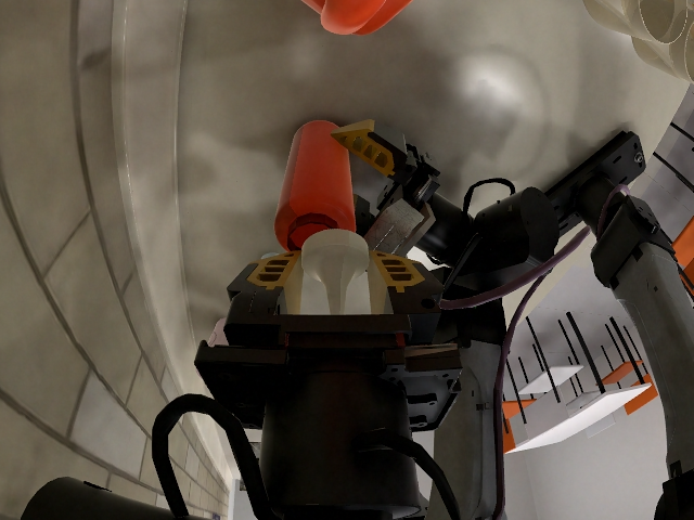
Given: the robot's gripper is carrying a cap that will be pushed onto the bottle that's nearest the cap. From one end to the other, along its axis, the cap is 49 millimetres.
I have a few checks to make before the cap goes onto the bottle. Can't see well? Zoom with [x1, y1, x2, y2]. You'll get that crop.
[260, 190, 410, 340]
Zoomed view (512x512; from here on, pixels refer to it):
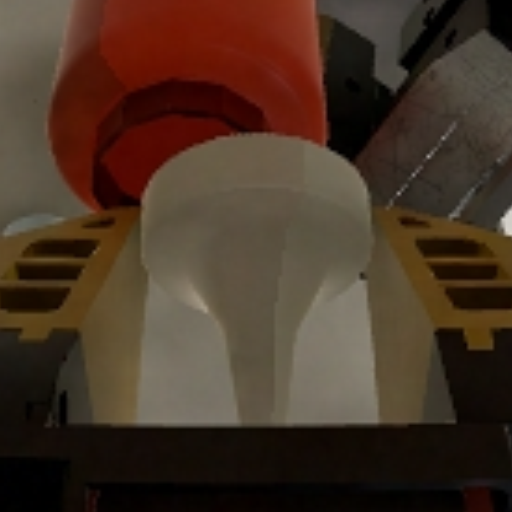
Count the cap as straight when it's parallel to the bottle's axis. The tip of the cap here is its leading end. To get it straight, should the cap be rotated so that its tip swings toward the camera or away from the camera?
Away from the camera
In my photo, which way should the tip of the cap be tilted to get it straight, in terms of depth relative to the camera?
Away from the camera
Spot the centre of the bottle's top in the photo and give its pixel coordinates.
(184, 183)
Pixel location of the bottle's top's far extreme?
(184, 250)
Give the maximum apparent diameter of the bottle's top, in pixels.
187
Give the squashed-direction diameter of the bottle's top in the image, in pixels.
139
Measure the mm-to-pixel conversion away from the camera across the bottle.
4.1
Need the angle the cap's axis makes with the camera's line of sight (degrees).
52.9
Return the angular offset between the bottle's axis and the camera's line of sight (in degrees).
41.2
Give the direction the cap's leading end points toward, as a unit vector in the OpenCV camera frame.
[-0.05, -0.82, 0.58]
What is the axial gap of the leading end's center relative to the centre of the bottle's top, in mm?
5
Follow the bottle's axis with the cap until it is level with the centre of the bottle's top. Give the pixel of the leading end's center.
(255, 183)
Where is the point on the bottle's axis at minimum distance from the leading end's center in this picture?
(183, 203)
